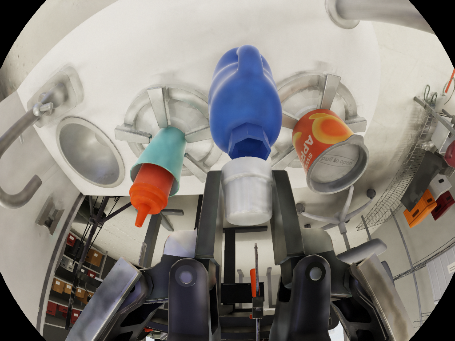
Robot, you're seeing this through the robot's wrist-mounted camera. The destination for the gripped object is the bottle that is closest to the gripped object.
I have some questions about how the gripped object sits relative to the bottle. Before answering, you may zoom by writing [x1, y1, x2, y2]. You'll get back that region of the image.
[180, 100, 320, 240]
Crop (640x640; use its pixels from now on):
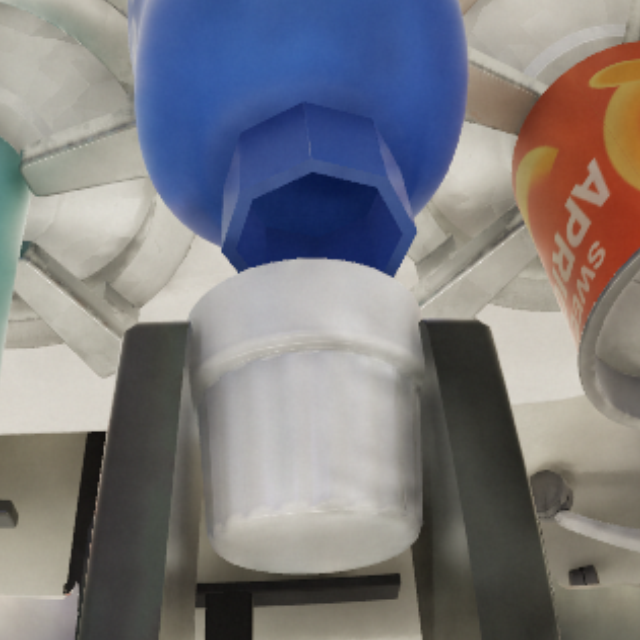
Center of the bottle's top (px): (320, 242)
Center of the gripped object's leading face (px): (303, 330)
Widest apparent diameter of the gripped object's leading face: 237 px
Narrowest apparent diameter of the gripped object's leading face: 134 px
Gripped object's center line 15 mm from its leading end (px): (310, 461)
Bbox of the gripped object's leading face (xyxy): [184, 254, 421, 389]
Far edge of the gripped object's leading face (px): (311, 389)
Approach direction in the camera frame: [0.02, -0.71, 0.71]
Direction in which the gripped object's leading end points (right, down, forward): [0.01, -0.82, 0.57]
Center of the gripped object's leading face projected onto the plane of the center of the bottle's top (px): (302, 306)

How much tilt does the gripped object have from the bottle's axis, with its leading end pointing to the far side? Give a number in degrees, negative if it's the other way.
-10

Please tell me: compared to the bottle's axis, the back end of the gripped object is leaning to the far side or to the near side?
Far side

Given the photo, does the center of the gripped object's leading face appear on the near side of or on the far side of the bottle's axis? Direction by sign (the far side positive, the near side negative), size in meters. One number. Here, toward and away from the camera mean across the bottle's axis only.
+0.009

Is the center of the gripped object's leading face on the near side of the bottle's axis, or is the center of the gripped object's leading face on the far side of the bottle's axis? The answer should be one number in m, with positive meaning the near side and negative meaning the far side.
-0.009

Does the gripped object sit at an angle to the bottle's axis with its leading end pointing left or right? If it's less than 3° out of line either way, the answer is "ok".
ok

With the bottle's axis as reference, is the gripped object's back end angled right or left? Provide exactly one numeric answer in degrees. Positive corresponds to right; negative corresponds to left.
-1
